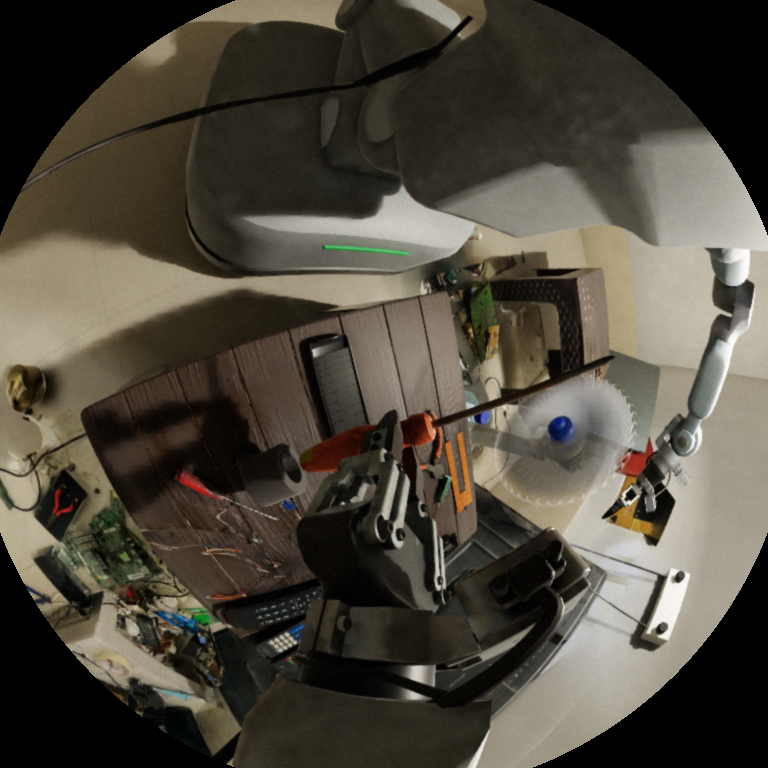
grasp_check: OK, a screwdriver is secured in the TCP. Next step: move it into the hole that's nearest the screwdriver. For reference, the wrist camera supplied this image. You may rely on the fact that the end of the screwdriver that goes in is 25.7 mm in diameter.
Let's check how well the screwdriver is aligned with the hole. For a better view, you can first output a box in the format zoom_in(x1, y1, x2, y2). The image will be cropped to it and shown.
zoom_in(270, 390, 390, 510)
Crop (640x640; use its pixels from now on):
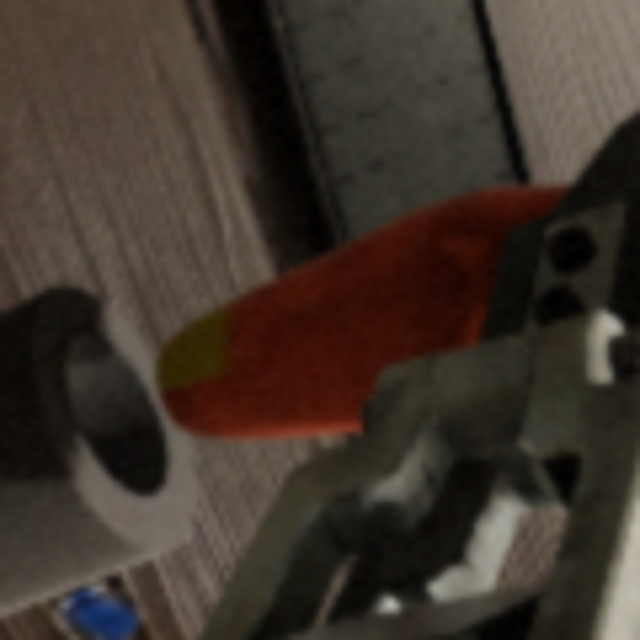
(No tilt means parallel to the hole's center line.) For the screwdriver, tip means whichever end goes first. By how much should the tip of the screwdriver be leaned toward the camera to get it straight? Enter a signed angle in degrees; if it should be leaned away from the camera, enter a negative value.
12°
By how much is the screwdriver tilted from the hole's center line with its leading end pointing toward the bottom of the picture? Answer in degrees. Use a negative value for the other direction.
-7
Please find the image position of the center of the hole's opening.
(118, 415)
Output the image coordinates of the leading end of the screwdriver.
(176, 388)
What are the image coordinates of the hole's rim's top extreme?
(82, 336)
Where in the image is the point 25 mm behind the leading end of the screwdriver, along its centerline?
(309, 353)
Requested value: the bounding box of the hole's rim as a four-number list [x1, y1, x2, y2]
[66, 335, 168, 497]
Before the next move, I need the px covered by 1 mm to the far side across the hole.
2.8
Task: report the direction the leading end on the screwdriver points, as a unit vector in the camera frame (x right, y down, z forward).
[-0.90, 0.34, 0.27]
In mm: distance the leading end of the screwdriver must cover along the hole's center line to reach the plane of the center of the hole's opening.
12.1 mm
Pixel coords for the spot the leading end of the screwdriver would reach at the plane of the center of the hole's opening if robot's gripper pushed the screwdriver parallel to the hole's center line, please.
(114, 416)
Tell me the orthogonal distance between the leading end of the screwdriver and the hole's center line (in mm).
1.7
